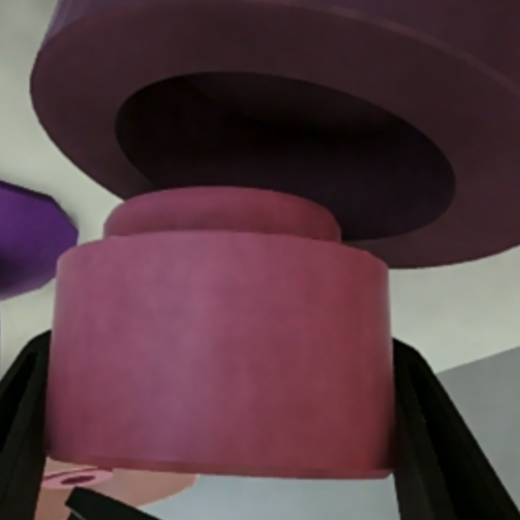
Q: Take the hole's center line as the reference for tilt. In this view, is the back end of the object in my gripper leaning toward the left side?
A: No
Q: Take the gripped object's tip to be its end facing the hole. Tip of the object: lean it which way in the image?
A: Right
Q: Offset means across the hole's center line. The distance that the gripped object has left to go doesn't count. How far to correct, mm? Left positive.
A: -9.4 mm
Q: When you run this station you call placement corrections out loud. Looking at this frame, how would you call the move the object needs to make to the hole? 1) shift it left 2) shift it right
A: 2
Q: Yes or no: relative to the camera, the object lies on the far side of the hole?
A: Yes
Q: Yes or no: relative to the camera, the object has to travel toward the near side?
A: Yes
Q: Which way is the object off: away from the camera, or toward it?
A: away
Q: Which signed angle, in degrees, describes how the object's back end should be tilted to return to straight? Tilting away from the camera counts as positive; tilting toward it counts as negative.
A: -5°
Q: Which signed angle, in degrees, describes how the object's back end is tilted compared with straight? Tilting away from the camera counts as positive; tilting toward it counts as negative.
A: +5°
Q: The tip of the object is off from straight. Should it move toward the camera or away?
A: away
